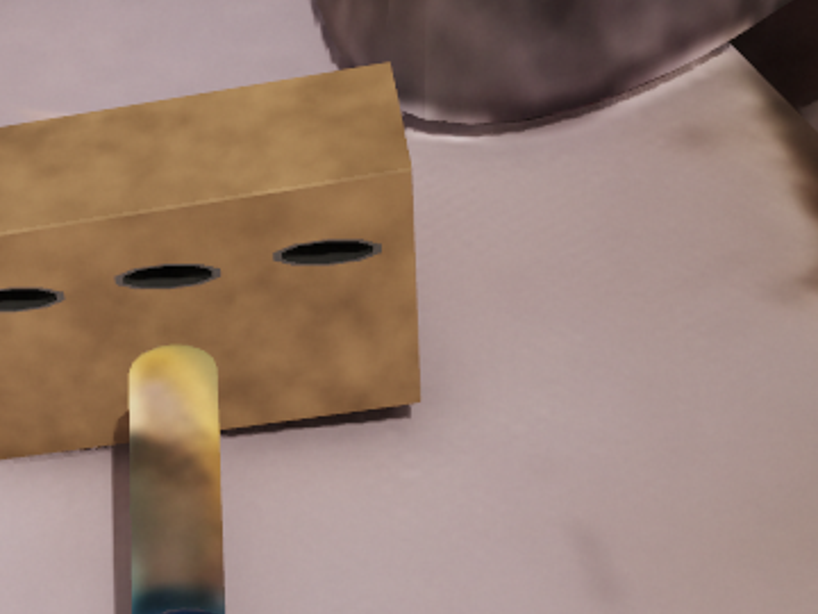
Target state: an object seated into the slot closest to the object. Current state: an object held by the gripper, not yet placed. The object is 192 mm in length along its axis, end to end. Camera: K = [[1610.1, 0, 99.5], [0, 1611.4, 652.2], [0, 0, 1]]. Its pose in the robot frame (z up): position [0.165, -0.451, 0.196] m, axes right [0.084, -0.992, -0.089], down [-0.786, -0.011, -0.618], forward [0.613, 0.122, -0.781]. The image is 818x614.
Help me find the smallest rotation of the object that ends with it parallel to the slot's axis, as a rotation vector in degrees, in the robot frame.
[-1, 9, 1]

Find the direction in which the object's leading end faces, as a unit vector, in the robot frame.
[0.99, 0.07, 0.15]
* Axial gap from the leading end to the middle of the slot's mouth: 14.9 mm
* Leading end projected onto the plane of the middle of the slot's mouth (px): x=169, y=281
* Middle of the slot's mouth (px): x=167, y=276

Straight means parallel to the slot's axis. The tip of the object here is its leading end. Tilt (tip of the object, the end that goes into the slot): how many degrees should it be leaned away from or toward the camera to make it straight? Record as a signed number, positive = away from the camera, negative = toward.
8.7°

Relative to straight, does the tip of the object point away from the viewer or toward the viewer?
toward

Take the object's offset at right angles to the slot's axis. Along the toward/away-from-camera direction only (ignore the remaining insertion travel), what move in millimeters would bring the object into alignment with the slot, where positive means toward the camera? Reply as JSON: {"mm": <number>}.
{"mm": 0.9}

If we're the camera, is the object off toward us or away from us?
away from us
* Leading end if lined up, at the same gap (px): x=170, y=341
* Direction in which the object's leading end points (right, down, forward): [0.00, -0.87, 0.49]

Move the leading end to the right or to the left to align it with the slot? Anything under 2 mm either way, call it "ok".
ok
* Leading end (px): x=172, y=345
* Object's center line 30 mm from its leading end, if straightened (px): x=178, y=491

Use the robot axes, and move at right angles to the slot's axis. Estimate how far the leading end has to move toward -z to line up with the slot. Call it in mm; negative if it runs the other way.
-0.9
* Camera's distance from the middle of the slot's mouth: 25.4 cm
